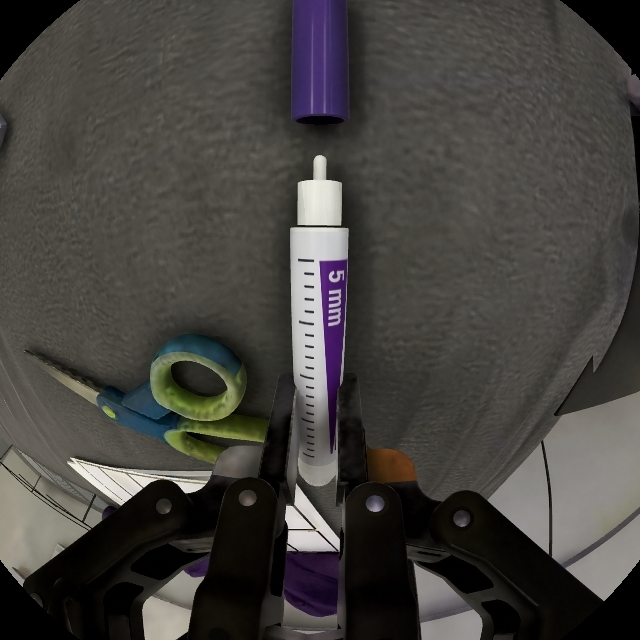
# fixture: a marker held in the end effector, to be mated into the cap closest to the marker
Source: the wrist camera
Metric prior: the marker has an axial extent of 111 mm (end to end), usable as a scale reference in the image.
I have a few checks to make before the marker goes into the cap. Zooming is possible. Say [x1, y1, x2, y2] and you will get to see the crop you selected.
[230, 110, 450, 330]
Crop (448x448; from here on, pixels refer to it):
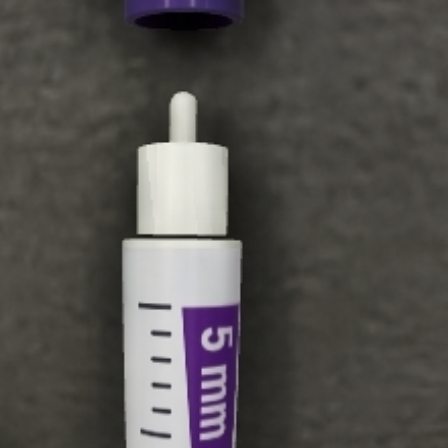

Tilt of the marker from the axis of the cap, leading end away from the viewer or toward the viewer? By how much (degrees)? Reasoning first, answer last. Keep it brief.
If it were straight, the marker would be seen about 86° from end-on
It's seen about 75° from end-on
Its back end leans 86 - 75 = 11° toward the viewer, so its leading end points away from the viewer
=> away, 11 degrees

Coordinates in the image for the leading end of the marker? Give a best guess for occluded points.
[183, 92]

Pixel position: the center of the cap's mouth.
[183, 21]

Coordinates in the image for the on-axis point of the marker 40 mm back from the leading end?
[181, 392]

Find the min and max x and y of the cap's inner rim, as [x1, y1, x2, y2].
[134, 11, 233, 29]

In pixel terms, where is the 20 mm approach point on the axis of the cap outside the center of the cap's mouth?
[184, 166]

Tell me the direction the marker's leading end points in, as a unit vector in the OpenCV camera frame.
[0.01, -0.94, -0.33]

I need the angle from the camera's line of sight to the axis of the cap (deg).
78 degrees

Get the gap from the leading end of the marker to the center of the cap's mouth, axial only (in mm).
10.0 mm

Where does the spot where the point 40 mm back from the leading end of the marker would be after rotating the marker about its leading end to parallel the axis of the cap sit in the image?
[184, 374]

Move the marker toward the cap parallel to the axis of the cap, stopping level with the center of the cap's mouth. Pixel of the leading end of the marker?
[183, 19]

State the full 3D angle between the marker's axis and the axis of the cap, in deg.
11 degrees
